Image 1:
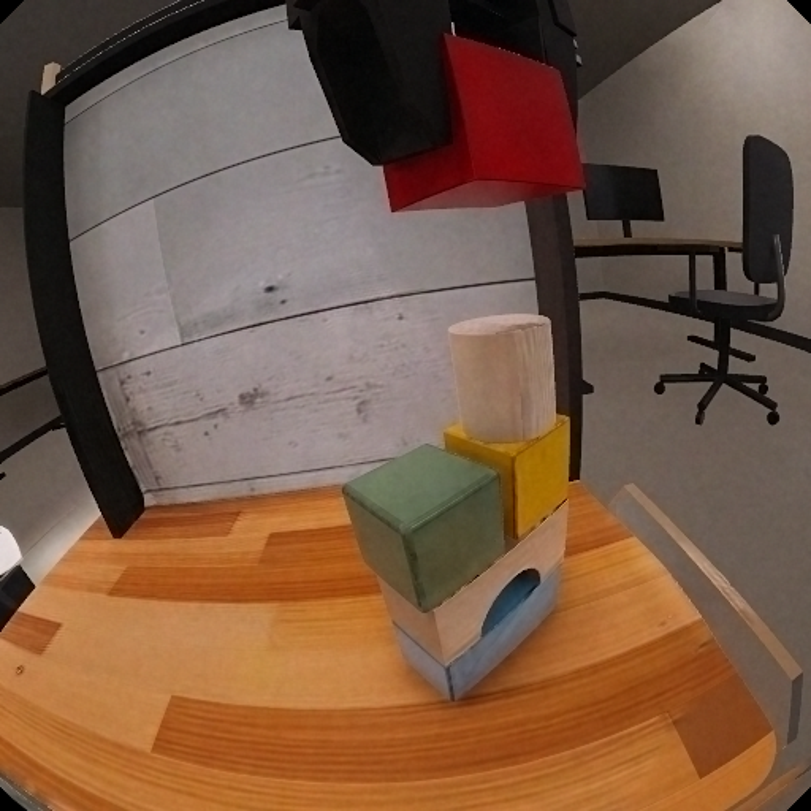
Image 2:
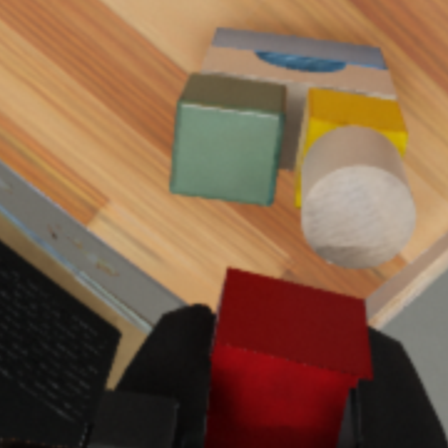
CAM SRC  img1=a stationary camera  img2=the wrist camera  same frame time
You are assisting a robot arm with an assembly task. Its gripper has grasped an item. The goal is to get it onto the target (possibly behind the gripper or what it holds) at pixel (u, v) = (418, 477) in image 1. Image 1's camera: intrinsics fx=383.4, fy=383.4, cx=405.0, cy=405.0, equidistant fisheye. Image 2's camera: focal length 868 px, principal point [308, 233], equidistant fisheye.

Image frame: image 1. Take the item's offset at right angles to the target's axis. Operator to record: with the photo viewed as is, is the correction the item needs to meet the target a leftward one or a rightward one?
Leftward
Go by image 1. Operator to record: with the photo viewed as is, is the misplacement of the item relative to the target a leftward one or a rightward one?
Rightward
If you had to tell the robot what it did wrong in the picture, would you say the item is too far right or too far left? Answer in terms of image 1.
I'd say it's too far right.
